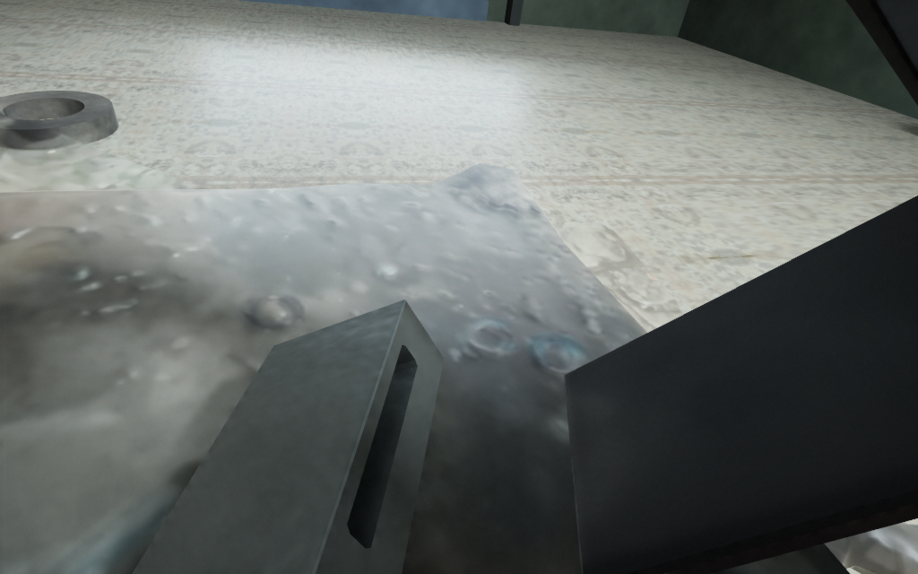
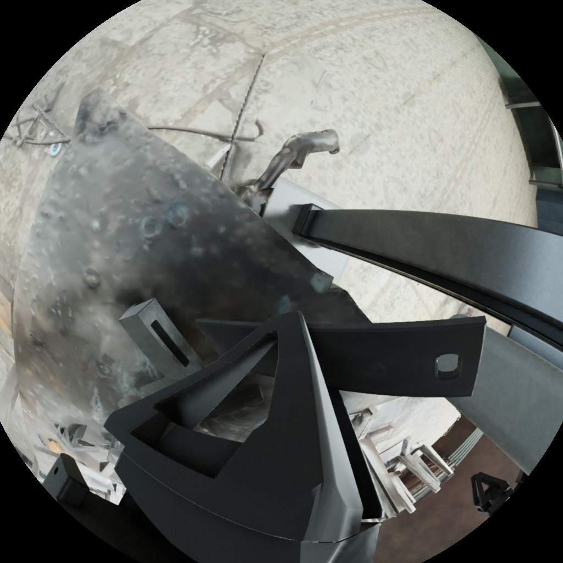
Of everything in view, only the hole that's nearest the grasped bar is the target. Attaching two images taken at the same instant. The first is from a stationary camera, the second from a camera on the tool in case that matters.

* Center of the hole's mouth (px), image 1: (389,429)
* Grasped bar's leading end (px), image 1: (574,467)
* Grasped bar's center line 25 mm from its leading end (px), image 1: (713,411)
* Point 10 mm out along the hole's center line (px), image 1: (431,419)
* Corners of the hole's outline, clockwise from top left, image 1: (402,342), (418,363), (369,552), (345,529)
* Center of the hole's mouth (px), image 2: (170,344)
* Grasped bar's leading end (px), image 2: (212,343)
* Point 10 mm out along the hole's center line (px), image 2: (177,344)
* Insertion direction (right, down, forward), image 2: [-0.87, 0.25, 0.43]
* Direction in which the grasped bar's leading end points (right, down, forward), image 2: [-0.76, 0.11, 0.64]
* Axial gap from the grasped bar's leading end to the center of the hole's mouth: 3.53 cm
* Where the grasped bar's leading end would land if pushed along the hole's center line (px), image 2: (184,345)
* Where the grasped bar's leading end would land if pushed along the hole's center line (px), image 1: (402,500)
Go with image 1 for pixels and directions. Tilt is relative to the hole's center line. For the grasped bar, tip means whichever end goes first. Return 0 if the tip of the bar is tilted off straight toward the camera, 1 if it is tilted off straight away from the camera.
1
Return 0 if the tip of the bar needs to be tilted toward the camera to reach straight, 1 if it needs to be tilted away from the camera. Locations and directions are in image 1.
0
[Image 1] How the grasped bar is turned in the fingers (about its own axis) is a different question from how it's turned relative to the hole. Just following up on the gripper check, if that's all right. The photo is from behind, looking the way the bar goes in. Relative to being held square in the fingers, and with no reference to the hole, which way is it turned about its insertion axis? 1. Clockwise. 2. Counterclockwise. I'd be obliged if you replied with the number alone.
1
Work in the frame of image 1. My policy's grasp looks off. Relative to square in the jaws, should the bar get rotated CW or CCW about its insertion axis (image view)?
CCW
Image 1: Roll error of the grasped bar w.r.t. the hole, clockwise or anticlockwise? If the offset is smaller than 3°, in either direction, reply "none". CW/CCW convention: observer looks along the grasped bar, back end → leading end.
none
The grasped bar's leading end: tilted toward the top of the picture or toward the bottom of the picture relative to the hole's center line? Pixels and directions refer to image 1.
Down
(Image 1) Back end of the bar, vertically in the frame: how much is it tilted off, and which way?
10°, up
